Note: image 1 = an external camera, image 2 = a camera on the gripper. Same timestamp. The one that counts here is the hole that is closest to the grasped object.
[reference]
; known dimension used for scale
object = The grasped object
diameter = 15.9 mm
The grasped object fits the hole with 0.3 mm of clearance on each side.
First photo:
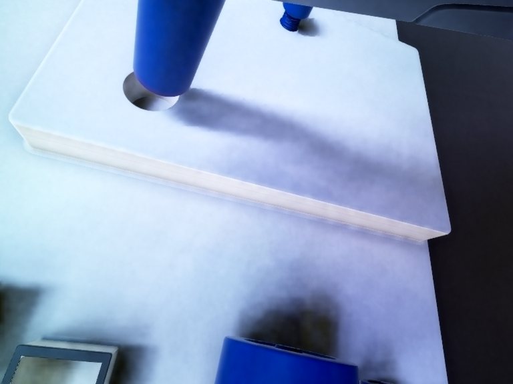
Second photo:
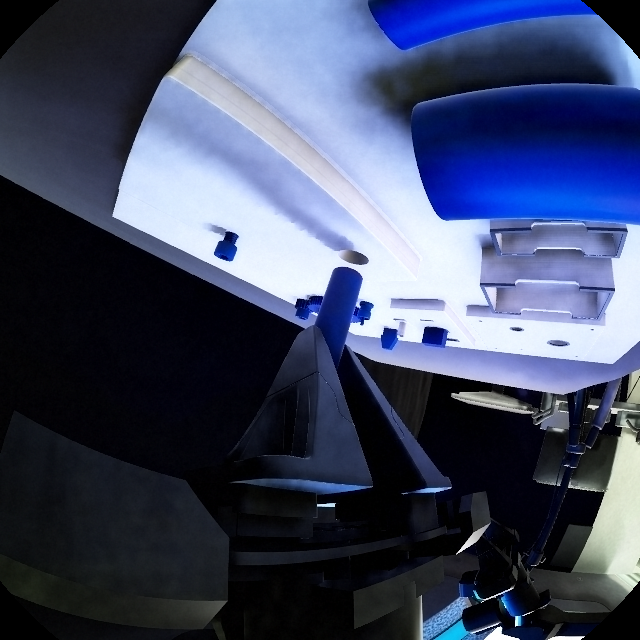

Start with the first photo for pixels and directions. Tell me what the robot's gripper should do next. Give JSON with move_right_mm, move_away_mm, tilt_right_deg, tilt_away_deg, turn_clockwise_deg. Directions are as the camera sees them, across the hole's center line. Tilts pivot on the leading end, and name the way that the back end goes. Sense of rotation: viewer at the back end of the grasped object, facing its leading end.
{"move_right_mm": -3.3, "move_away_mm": 4.5, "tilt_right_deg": -7, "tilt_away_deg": 8, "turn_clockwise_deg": 0}
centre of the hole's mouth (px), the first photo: x=151, y=89
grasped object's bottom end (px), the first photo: x=163, y=72
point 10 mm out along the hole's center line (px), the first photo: x=151, y=65
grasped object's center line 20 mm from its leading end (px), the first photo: x=177, y=16
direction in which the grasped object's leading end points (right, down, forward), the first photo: [-0.44, 0.23, 0.87]
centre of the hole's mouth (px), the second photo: x=353, y=257
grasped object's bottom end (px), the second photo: x=347, y=275
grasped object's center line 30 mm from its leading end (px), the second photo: x=330, y=329
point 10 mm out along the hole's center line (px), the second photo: x=348, y=274
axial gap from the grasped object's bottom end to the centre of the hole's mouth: 12.6 mm
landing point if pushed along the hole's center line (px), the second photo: x=353, y=253
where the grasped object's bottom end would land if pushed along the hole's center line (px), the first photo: x=163, y=101
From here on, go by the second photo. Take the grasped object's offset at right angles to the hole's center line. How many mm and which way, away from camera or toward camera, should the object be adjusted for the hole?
5.6 mm away from the camera.
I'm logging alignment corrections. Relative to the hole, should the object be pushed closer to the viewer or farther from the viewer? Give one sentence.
It should be pushed farther from the viewer.
